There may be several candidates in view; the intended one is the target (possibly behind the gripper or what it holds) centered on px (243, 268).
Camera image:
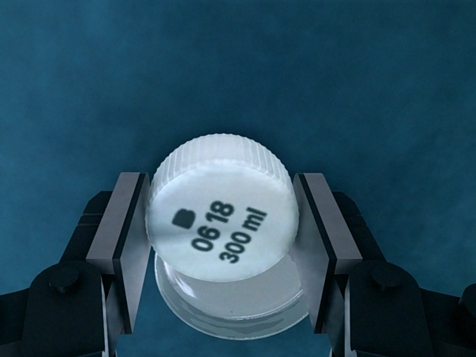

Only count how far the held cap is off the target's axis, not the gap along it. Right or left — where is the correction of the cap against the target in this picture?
Right
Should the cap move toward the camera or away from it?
away
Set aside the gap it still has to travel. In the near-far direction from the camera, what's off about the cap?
It's too near the camera.
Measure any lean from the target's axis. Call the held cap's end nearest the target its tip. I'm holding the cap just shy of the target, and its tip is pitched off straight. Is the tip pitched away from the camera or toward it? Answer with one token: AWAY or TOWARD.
TOWARD
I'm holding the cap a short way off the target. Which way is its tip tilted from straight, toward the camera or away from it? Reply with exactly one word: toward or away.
toward
